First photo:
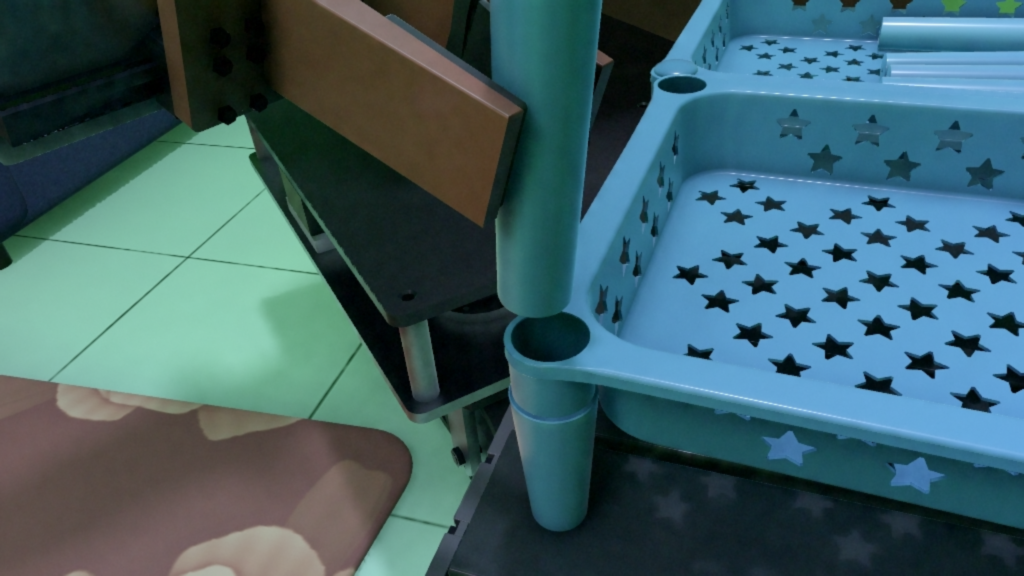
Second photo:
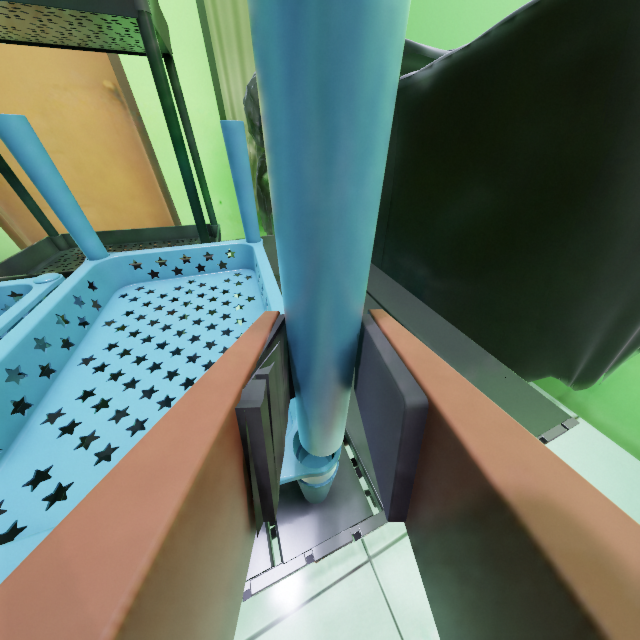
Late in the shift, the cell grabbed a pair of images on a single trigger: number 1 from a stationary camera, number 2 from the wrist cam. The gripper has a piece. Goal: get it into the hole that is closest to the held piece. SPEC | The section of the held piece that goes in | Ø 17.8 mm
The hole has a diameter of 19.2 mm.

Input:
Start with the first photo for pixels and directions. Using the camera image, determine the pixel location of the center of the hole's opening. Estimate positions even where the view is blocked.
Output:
(550, 334)
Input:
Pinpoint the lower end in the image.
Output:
(534, 295)
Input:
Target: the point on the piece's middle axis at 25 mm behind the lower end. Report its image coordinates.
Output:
(538, 207)
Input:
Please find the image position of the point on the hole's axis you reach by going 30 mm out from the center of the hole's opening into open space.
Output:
(544, 231)
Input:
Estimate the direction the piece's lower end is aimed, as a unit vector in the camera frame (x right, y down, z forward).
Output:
[-0.01, 0.77, 0.64]
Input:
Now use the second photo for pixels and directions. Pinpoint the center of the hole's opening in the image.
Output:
(315, 442)
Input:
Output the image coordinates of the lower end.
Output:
(321, 434)
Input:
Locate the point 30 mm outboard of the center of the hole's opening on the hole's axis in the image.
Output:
(314, 407)
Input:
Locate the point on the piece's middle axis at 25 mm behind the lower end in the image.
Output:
(322, 393)
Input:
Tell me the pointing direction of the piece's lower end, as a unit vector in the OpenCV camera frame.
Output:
[-0.01, 0.83, 0.56]
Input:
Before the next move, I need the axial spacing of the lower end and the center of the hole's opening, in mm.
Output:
12.8
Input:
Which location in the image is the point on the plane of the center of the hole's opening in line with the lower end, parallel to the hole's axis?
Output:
(320, 447)
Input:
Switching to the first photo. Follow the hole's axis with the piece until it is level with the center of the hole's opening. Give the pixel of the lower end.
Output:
(537, 337)
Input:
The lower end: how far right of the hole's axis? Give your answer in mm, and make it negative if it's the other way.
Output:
-3.2
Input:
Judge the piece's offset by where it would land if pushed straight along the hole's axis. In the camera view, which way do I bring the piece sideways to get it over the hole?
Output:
To the right
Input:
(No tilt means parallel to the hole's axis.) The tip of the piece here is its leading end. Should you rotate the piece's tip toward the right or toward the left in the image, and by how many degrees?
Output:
Toward the right, 5°
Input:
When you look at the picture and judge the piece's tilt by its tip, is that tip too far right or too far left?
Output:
The tip is too far left.
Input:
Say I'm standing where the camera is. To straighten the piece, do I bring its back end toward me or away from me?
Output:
Away
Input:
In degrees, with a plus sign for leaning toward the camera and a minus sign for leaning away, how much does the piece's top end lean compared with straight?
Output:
+4°
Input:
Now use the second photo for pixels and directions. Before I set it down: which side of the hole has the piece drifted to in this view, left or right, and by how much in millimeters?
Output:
Right, 2.6 millimeters
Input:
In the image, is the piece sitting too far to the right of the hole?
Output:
Yes
